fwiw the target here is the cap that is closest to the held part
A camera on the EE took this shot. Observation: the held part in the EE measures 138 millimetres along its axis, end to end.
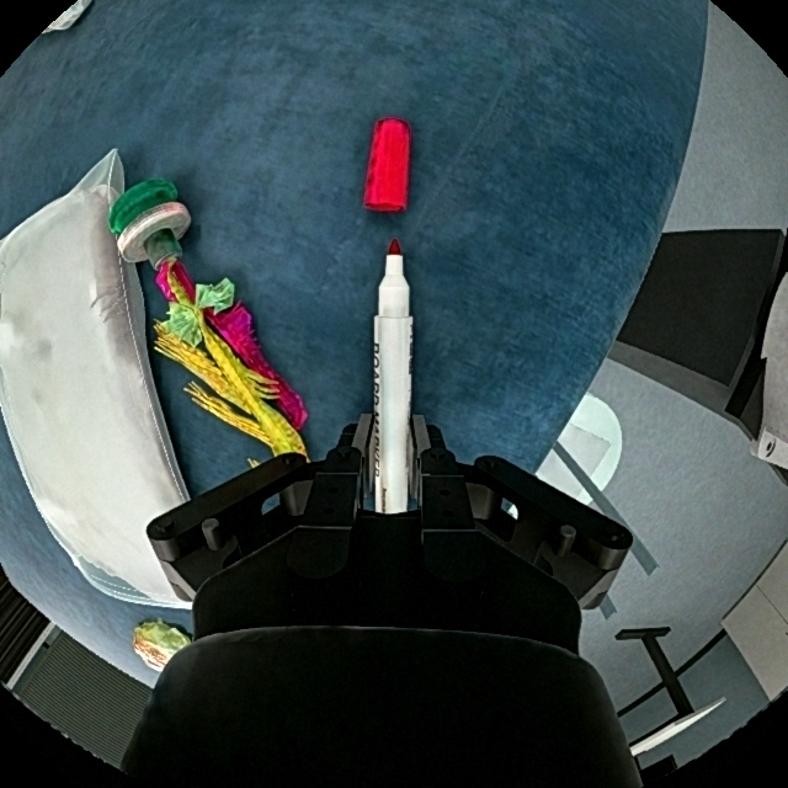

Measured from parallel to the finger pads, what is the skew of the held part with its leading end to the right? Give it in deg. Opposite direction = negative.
0
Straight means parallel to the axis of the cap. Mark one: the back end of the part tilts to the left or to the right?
right
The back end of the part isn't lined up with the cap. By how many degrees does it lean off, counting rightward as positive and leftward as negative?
+4°
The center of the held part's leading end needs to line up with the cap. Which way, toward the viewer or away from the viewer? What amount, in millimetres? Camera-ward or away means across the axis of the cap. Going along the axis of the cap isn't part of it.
Unclear from this view: somewhere between 3.0 mm toward and 9.0 mm away. A closer look or another angle would help.
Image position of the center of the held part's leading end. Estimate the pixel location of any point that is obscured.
[394, 239]
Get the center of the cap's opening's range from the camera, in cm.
14.9 cm
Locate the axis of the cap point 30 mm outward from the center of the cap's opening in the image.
[378, 277]
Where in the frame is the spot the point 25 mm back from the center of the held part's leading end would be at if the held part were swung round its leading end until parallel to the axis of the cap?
[389, 299]
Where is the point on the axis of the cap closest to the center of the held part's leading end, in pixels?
[382, 238]
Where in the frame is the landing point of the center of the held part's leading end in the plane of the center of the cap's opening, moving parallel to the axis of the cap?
[397, 207]
